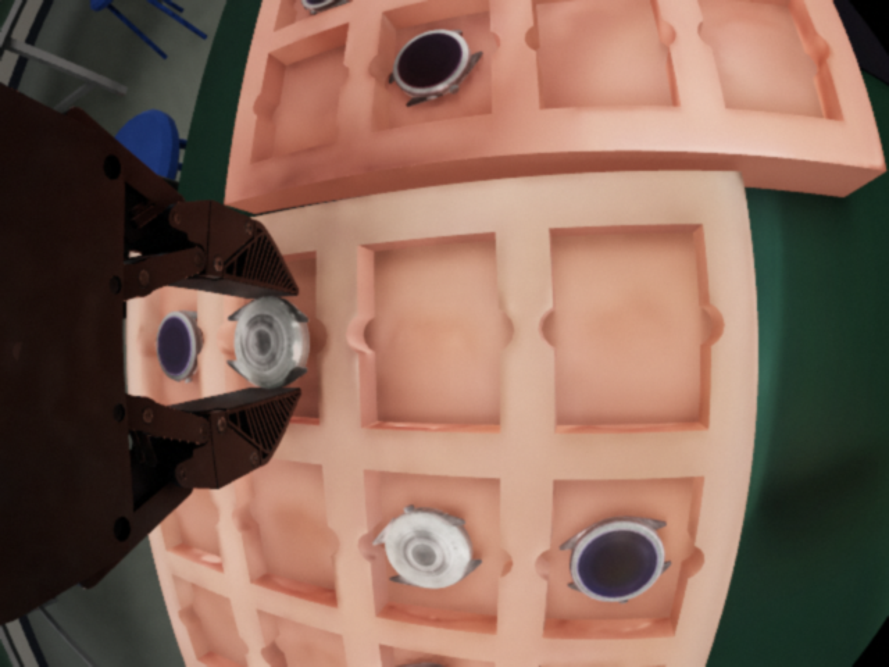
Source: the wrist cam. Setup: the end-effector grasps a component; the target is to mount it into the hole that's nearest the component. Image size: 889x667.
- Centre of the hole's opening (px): (266, 339)
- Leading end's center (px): (275, 342)
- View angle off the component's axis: 39°
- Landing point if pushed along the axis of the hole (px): (279, 342)

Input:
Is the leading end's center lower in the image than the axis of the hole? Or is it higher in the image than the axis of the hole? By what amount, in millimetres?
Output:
Lower, 2 mm

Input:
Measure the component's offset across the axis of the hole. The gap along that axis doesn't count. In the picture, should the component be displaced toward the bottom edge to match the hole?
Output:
No
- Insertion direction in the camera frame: [0.30, 0.00, 0.95]
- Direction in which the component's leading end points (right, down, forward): [0.30, 0.00, 0.95]

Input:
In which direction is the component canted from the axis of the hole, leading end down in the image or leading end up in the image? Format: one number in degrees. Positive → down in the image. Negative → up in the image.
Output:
0
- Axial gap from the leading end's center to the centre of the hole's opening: 3 mm
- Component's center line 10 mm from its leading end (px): (261, 342)
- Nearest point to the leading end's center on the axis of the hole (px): (262, 339)

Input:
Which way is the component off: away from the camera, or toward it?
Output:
toward

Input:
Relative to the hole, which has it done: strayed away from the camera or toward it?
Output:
toward
